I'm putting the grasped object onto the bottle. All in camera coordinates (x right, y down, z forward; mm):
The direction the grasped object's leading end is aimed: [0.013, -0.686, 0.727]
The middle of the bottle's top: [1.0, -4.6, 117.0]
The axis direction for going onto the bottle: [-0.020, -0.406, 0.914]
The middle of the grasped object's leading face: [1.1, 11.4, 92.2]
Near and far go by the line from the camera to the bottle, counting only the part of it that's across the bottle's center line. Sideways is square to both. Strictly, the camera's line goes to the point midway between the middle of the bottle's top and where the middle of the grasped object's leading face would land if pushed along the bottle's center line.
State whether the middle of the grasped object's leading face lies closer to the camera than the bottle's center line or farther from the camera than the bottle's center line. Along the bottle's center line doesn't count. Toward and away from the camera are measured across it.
Farther

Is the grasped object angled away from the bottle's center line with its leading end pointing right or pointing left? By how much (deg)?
3° right

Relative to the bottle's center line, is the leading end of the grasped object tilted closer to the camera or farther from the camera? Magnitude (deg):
19° closer

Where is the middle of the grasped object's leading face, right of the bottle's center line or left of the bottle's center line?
Left
